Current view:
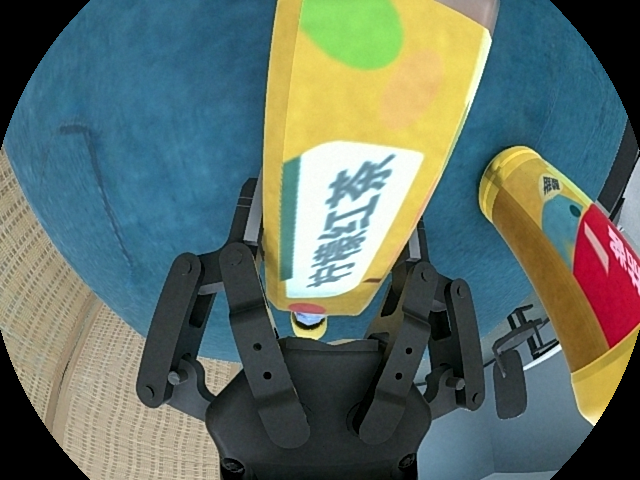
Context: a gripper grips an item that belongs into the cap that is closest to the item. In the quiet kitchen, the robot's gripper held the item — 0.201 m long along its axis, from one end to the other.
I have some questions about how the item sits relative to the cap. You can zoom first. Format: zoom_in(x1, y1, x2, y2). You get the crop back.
zoom_in(260, 250, 370, 360)
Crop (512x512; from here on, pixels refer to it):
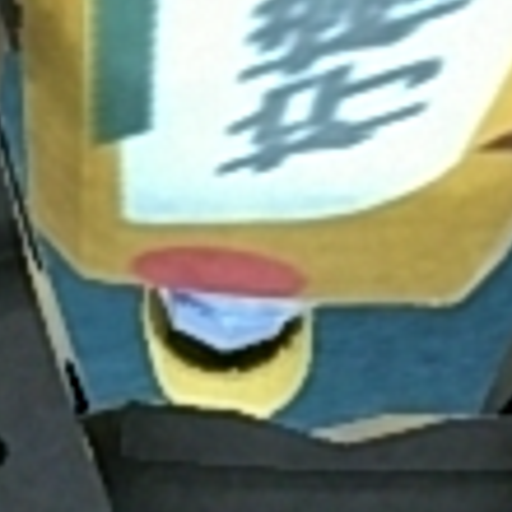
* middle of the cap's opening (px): [226, 302]
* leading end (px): [227, 286]
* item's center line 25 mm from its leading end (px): [246, 210]
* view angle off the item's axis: 28°
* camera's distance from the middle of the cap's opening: 18.4 cm
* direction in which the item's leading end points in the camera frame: [-0.15, 0.70, 0.70]
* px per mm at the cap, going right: 5.9
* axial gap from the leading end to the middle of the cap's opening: 4.6 mm
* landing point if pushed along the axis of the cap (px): [228, 299]
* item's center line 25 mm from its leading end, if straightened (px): [221, 204]
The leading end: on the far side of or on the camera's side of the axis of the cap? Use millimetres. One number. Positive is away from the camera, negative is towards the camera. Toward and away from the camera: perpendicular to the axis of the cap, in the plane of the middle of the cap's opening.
0.6
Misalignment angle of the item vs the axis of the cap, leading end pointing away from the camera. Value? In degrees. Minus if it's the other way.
3
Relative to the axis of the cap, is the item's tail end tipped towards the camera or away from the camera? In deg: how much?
3° towards
